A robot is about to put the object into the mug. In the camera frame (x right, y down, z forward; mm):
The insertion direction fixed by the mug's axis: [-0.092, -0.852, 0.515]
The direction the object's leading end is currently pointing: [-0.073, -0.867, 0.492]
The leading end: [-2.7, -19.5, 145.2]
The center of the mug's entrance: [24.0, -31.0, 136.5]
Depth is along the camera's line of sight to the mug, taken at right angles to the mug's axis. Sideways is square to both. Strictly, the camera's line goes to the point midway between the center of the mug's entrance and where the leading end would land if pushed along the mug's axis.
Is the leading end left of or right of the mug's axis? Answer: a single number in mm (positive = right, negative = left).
-29.0

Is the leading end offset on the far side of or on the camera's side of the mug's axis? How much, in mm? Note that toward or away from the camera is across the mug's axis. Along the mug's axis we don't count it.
Far side, 8.4 mm

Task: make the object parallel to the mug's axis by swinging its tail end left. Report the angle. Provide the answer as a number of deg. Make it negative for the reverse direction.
-1.4

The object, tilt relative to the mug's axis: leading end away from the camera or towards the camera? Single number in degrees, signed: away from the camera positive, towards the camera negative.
-1.3
